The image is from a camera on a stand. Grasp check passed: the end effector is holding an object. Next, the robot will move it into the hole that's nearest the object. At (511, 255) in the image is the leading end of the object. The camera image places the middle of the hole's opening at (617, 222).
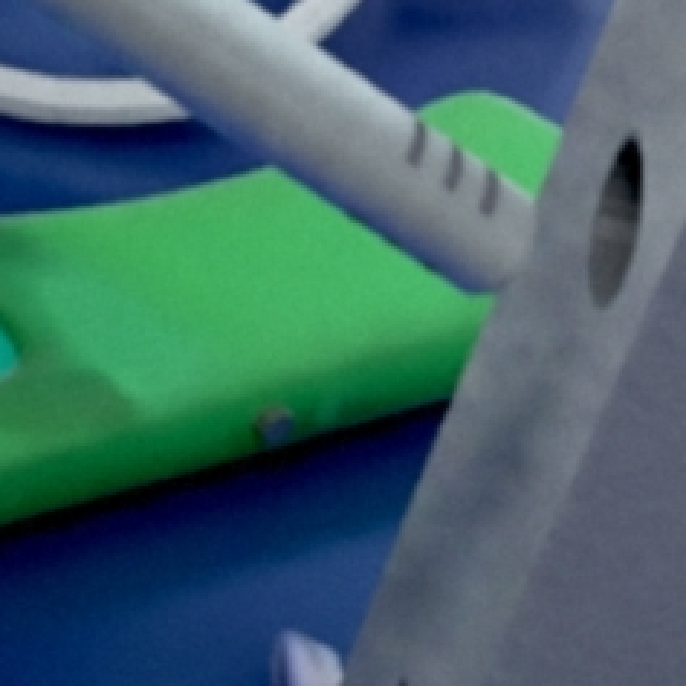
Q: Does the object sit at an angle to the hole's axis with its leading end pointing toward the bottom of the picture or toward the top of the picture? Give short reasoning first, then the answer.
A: Leading end at (511, 255)
20 mm back along its center line: (231, 74)
If it were straight, that would be at (163, 187)
The difference has a component of 123.9 px toward the top of the picture
At about 17.98 px/mm, that's 123.9 / 17.98 = 6.9 mm
Its tail end leans asin(6.9 / 20) = 20° that way, so its leading end points toward the bottom of the picture
So: Down
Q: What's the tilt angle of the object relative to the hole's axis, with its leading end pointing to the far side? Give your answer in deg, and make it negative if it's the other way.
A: 13
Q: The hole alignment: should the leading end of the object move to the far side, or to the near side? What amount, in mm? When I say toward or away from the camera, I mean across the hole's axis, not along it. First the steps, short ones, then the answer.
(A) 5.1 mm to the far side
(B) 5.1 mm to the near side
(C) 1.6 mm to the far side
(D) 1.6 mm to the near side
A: Leading end at (511, 255), hole at (617, 222)
Gap along the axis ≈ 6.1 mm
Pushed straight in, it lands at (612, 275)
Its miss has a component of 6.5 px to the near side
Scale that way ≈ 3.98 px/mm
Offset = 6.5 / 3.98 = 1.6 mm
So: C
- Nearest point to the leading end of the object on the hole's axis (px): (517, 201)
